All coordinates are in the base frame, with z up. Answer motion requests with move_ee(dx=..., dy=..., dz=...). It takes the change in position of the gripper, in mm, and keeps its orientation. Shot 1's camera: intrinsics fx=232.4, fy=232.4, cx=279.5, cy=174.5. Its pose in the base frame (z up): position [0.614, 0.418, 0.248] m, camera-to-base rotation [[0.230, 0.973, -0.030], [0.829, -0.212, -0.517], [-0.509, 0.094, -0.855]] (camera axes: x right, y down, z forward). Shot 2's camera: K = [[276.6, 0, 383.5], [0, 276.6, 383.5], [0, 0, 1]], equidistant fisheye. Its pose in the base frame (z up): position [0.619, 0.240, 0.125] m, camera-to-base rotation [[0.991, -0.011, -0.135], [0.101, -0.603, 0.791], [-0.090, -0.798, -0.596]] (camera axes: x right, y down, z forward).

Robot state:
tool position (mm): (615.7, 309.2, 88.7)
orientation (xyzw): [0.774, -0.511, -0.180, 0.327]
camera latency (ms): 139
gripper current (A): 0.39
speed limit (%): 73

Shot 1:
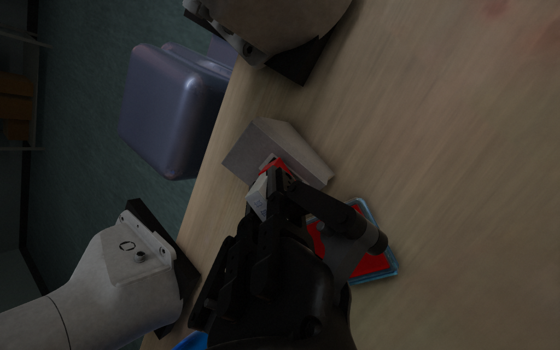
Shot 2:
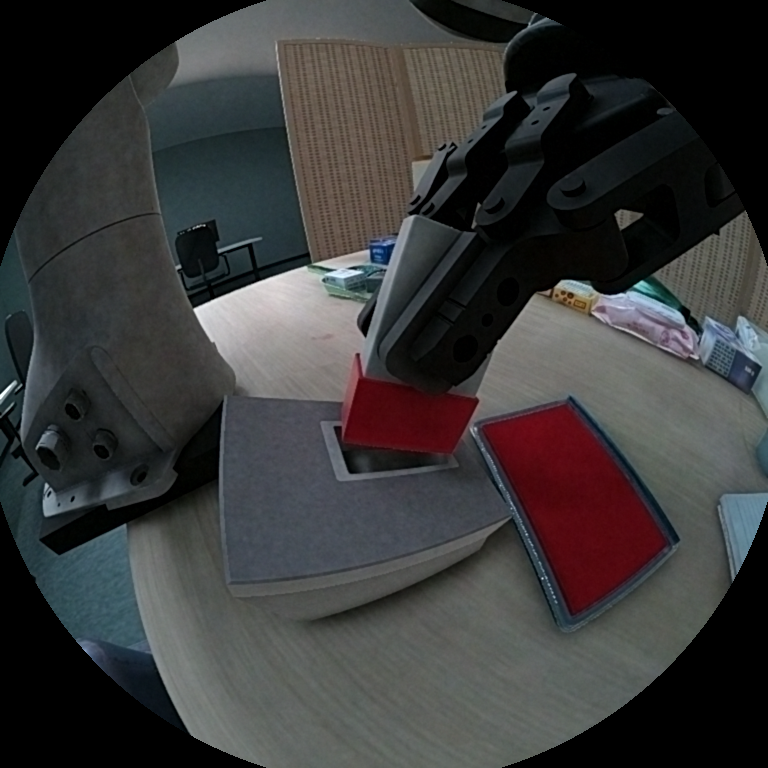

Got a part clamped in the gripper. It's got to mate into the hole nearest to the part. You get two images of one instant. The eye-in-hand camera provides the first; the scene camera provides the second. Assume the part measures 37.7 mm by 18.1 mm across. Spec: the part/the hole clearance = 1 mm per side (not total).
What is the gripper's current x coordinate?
615.7
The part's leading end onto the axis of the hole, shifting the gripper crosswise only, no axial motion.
move_ee(dx=1.1, dy=-1.6, dz=-0.3)
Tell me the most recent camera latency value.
139 ms
